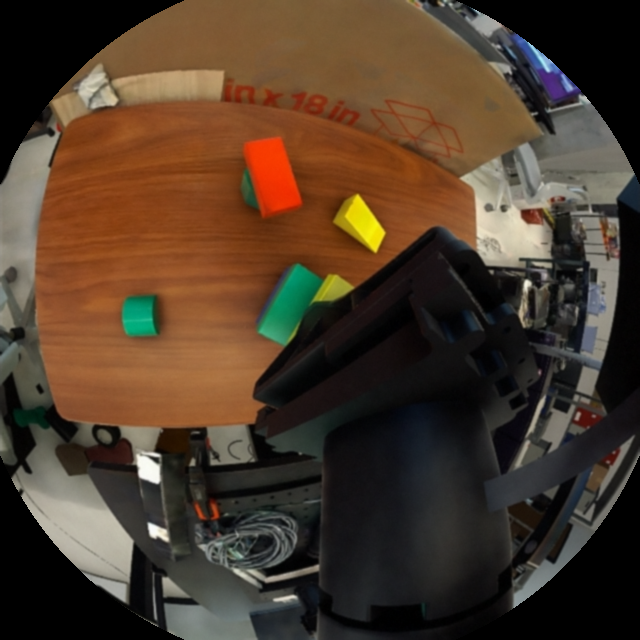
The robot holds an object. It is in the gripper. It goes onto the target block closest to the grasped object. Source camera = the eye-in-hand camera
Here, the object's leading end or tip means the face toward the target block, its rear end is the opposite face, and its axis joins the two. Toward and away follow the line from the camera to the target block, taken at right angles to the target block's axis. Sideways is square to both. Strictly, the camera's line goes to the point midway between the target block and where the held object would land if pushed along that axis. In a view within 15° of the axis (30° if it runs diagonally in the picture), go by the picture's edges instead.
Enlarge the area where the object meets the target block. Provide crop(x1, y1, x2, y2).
crop(180, 210, 380, 410)
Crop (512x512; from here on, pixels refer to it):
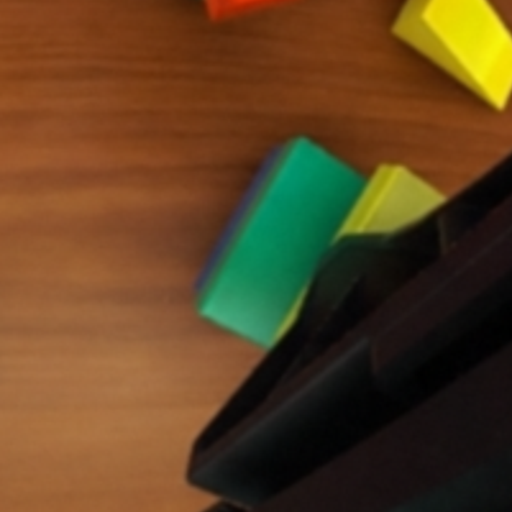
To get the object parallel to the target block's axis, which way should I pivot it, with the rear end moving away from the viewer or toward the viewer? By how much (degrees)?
1° away
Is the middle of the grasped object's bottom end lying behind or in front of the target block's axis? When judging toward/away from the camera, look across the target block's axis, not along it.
behind
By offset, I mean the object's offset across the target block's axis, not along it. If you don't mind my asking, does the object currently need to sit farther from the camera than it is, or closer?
closer
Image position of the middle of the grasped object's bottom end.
[364, 277]
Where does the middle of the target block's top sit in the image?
[289, 246]
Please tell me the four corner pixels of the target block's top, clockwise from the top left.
[301, 134], [376, 183], [279, 356], [197, 314]
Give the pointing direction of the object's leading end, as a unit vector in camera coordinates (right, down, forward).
[-0.35, -0.21, 0.91]
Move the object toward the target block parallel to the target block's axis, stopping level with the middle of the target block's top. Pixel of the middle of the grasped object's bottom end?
[349, 271]
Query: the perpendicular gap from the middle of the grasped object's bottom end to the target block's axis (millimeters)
21
